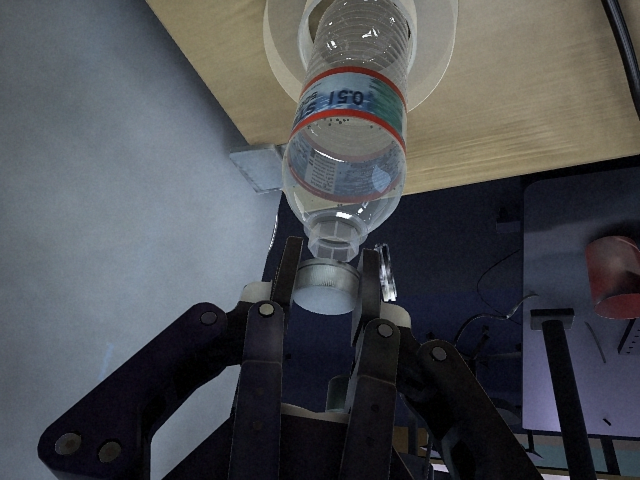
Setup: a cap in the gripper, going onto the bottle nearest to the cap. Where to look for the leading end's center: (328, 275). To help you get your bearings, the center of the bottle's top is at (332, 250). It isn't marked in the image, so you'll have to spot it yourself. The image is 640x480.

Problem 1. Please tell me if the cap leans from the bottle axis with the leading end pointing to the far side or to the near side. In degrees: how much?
0.0°
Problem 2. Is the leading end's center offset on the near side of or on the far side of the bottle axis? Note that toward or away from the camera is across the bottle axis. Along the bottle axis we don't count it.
Near side
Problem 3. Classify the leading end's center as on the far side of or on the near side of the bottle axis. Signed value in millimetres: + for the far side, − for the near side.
-5
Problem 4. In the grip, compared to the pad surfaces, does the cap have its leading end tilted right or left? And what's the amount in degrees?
Right, 0.3°
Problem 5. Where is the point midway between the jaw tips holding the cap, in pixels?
(330, 258)
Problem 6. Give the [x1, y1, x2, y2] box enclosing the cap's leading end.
[294, 257, 361, 291]
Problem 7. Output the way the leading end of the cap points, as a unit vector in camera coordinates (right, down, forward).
[0.13, -0.82, 0.56]
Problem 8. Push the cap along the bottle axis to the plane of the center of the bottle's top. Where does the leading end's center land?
(332, 244)
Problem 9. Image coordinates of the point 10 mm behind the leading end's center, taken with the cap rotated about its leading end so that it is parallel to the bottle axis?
(325, 296)
